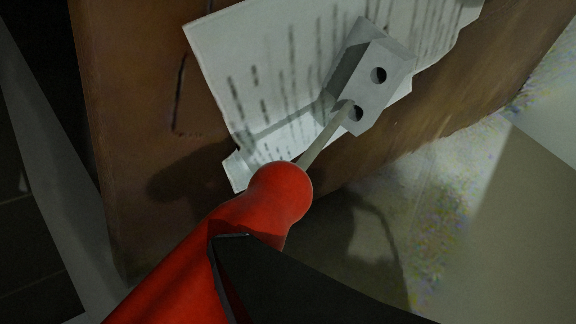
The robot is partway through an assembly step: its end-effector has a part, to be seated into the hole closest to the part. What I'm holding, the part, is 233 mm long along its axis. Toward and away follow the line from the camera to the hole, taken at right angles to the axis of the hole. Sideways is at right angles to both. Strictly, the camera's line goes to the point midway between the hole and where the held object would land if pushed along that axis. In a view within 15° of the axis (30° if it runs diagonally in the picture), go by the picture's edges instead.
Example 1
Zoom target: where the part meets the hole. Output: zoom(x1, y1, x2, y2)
zoom(300, 50, 400, 150)
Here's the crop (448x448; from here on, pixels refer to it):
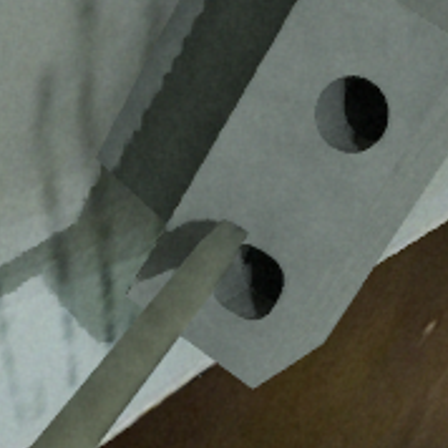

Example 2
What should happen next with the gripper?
Tilt the part's tail end 10 degrees toward the top of the picture and 6 degrees to the far side, pivoting on its leading end. Shift the part 8 mm toward the bottom of the picture and 4 mm to the far side. Then guide it straight in.

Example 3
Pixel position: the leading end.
(237, 227)

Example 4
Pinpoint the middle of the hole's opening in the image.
(247, 282)

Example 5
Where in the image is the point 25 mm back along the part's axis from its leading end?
(196, 279)

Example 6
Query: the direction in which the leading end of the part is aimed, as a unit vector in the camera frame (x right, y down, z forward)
[0.35, -0.40, 0.85]

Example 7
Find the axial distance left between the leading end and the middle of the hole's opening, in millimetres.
4

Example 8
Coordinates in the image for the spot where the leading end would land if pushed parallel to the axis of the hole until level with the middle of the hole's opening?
(248, 222)
